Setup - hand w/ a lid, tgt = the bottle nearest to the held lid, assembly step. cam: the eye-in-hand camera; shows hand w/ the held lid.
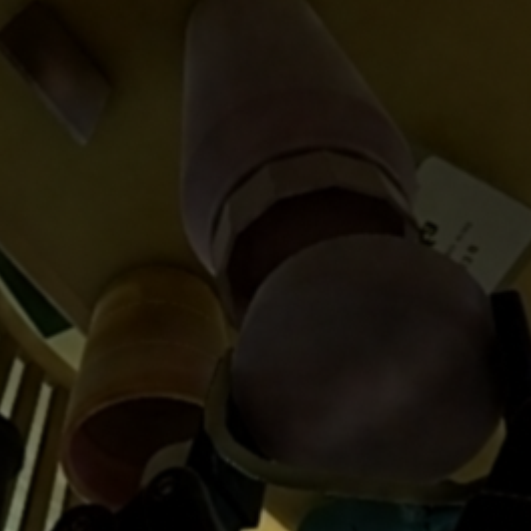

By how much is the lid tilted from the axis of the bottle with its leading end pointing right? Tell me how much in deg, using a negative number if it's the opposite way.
+13

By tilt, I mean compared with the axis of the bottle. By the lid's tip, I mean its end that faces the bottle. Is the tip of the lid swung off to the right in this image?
Yes.

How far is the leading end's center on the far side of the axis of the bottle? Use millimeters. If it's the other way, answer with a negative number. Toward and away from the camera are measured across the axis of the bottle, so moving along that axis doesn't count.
+9

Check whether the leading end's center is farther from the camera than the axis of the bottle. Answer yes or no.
yes

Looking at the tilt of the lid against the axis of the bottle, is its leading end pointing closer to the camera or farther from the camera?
farther

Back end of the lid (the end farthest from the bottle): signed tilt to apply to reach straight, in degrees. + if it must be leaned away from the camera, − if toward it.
9°
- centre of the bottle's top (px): (324, 278)
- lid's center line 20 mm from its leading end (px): (368, 405)
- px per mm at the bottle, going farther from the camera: 3.3
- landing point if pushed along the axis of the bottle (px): (353, 298)
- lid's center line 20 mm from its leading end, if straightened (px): (392, 411)
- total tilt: 16°
